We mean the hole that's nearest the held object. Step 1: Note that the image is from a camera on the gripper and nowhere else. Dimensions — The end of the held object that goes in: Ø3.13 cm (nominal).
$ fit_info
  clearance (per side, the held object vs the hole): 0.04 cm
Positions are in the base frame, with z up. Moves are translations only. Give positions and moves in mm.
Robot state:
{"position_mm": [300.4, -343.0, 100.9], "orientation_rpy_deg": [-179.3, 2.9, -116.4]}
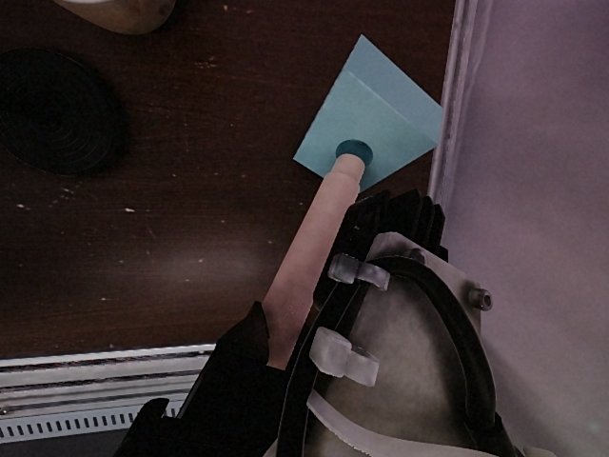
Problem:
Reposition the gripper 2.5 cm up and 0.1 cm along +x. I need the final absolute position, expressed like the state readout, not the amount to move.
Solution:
[301.4, -343.0, 125.9]
